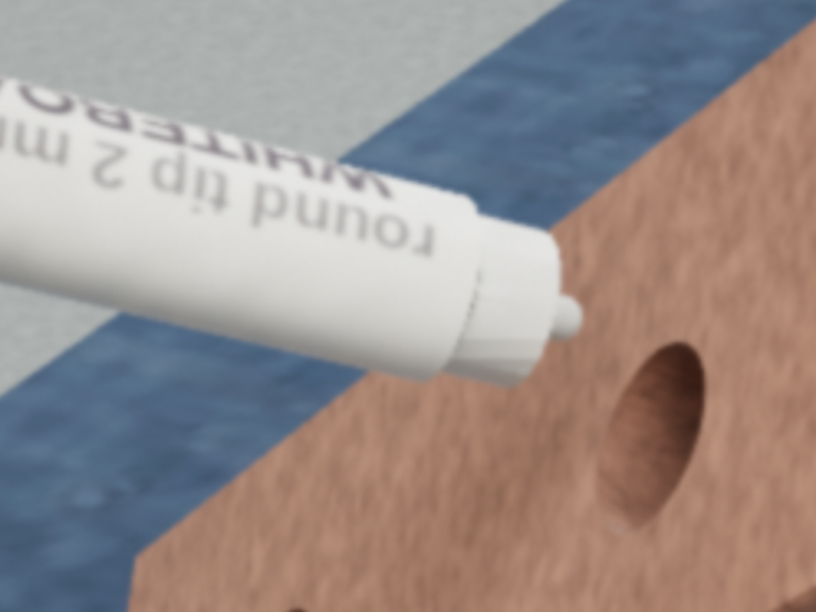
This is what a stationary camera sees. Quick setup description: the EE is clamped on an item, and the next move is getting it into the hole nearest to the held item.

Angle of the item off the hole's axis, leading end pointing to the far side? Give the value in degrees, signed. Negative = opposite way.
-2
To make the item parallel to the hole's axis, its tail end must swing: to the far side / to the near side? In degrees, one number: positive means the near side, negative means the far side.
2
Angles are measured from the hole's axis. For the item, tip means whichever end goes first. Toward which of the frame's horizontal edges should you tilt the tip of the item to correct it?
Toward the bottom edge
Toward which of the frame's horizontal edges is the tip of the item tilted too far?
Toward the top edge
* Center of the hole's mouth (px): (650, 437)
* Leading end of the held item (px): (580, 323)
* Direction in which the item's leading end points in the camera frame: [0.92, 0.21, 0.33]
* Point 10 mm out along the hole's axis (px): (550, 401)
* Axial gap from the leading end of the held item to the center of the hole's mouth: 9.9 mm
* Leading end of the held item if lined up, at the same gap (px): (551, 401)
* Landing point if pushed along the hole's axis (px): (678, 360)
